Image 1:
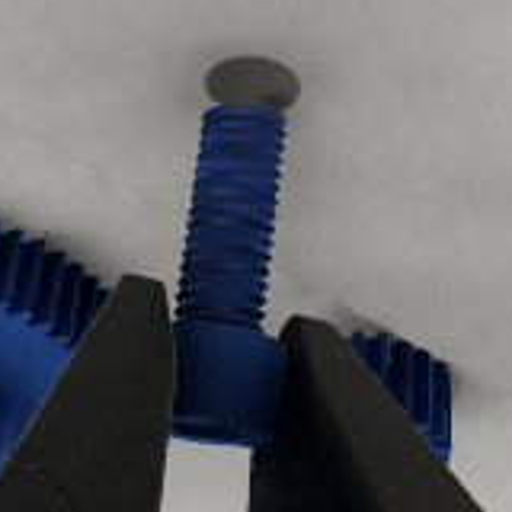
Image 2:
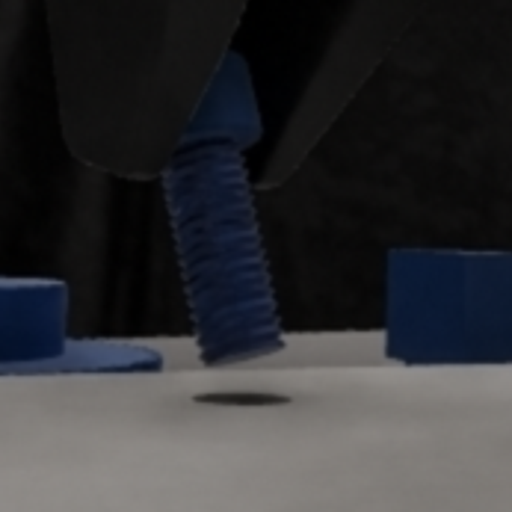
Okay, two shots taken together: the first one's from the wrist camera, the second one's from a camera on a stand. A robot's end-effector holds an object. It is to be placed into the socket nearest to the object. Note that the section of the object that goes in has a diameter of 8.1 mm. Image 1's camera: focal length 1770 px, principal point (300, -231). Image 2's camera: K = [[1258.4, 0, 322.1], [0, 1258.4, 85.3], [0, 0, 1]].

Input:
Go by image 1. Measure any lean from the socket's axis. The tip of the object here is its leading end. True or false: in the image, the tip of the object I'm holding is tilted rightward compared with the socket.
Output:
True
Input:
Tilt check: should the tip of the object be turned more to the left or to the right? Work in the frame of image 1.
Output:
left
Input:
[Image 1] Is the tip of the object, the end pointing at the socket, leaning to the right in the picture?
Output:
Yes
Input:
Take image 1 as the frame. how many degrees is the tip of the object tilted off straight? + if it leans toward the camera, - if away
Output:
+18°
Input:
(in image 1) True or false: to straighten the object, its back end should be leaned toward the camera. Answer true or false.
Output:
true
